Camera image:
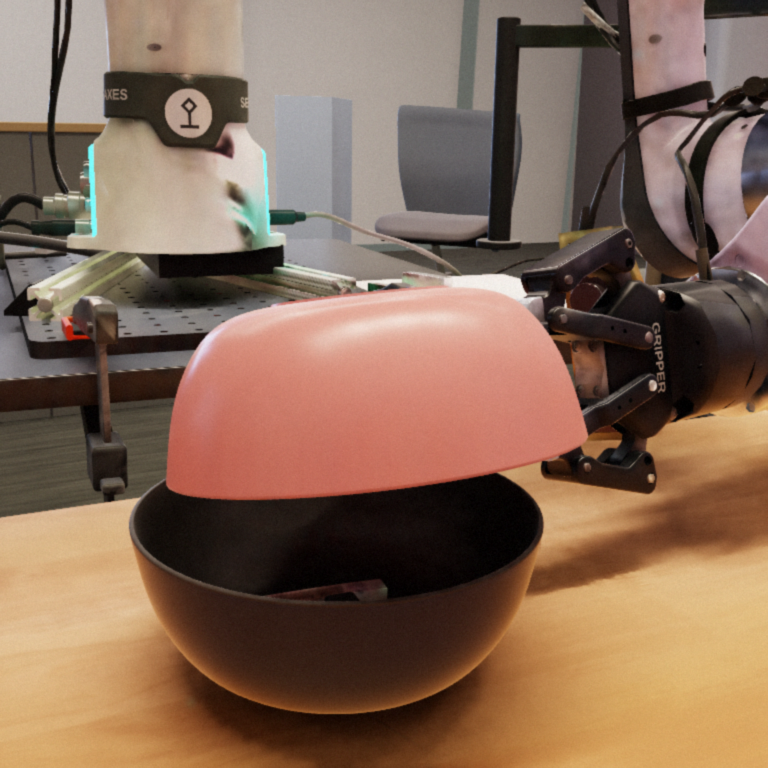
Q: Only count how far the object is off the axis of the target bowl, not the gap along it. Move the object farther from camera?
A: Yes
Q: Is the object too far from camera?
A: No
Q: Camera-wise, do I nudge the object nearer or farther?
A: farther
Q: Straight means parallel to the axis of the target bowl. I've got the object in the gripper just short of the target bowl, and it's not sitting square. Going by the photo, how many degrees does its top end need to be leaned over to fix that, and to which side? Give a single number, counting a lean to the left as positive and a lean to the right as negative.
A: -7°
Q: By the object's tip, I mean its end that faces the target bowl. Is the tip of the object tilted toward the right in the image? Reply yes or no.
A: yes
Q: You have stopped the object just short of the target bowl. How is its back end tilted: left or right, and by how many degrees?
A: Left, 7°
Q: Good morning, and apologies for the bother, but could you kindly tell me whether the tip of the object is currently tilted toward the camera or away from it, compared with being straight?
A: Toward
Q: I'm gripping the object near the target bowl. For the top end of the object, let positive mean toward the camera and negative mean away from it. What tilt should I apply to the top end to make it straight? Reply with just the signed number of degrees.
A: 11
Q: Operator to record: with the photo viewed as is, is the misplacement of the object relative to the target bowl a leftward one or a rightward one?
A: Rightward
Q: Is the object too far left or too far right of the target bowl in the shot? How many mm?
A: Right, 16.0 mm
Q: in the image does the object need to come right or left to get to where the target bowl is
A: left
